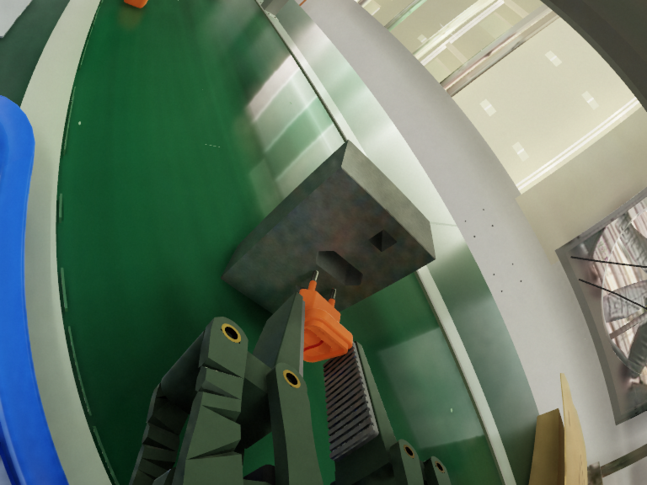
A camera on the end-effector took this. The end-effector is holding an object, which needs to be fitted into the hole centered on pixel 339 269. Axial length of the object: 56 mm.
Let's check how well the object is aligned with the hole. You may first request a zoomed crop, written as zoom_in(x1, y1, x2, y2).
zoom_in(250, 200, 420, 370)
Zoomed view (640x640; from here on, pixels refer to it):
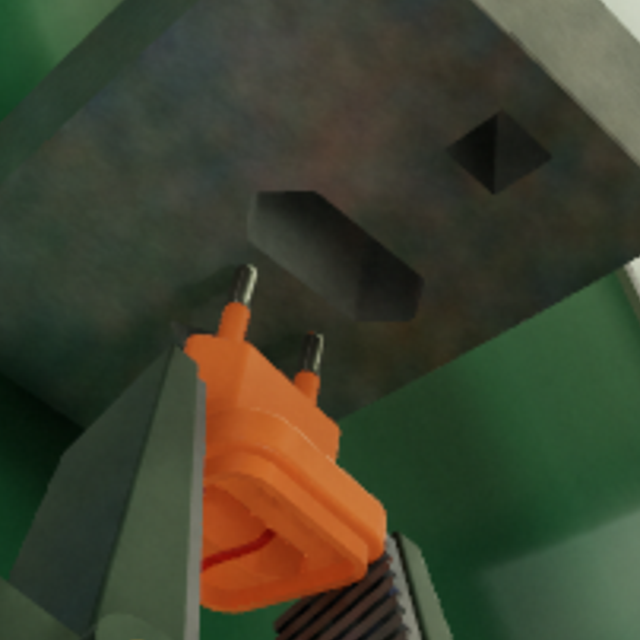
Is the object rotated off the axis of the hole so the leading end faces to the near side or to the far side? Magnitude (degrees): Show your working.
Leading end at [281, 304]
50 mm back along its center line: [225, 574]
If it were straight, that would be at [220, 577]
The difference has a component of 4.5 px to the near side
At about 3.52 px/mm, that's 4.5 / 3.52 = 1.3 mm
Its back end leans asin(1.3 / 50) = 1° that way, so its leading end points to the far side
Answer: 1 degree to the far side
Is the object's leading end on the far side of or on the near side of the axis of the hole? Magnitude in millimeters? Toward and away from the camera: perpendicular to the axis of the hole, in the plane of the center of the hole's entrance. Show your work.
Leading end at [281, 304], hole at [335, 259]
Gap along the axis ≈ 2.1 mm
Pushed straight in, it lands at [283, 295]
Its miss has a component of 45.2 px to the far side
Scale that way ≈ 4.37 px/mm
Offset = 45.2 / 4.37 = 10.3 mm
Answer: 10.3 mm to the far side
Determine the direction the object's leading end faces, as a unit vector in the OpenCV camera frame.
[0.15, -0.62, 0.77]
